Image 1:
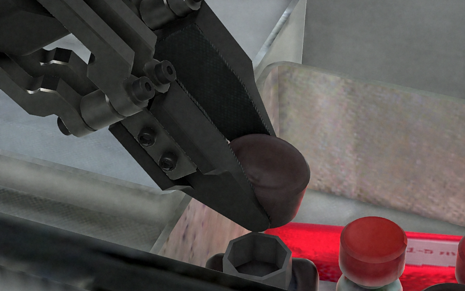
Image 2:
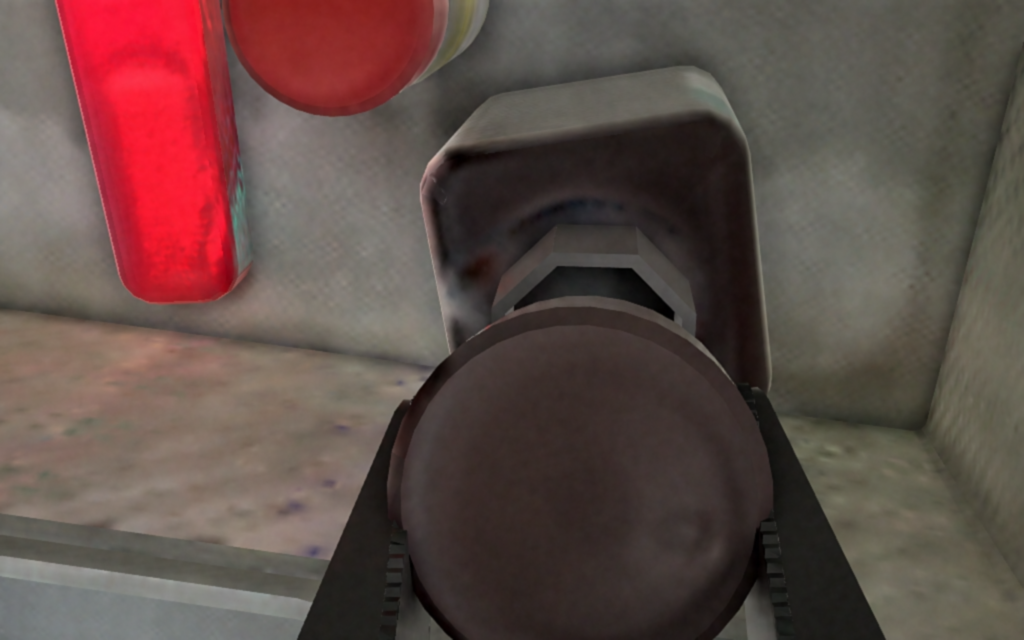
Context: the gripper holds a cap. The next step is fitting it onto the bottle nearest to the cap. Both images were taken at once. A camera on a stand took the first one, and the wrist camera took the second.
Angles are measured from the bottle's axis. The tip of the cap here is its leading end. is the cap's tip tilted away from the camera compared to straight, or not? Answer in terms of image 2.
yes
